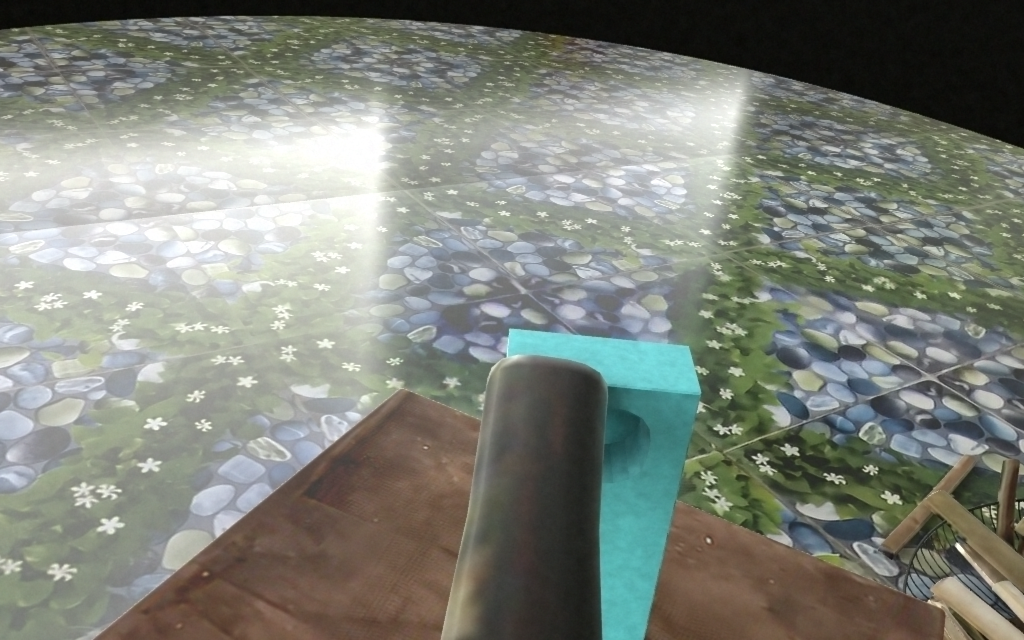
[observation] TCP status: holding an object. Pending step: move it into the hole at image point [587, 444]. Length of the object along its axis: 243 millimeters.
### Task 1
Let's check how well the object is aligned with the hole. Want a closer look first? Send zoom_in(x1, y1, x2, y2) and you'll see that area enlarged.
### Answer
zoom_in(210, 90, 760, 640)
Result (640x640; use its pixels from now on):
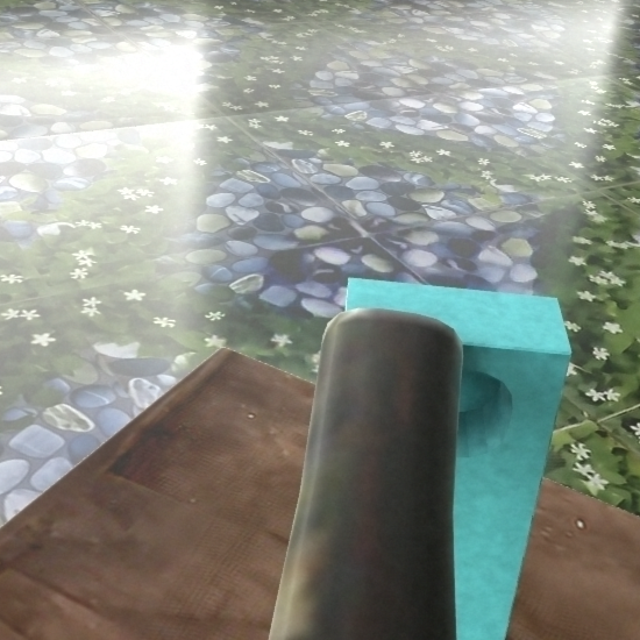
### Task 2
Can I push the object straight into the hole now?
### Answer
No. Swing the object's tail end 2.7° right and 3.3° away from the camera, pivoting on its leading end. Shift the object 9.7 mm right and 17.5 mm away from the camera. Then slide it straight in.
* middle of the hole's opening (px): [439, 412]
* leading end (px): [391, 352]
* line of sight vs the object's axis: 30.2°
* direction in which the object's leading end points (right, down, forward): [0.08, -0.43, 0.90]
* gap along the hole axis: 2.8 mm
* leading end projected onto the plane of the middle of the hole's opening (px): [391, 345]
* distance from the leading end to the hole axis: 20.0 mm
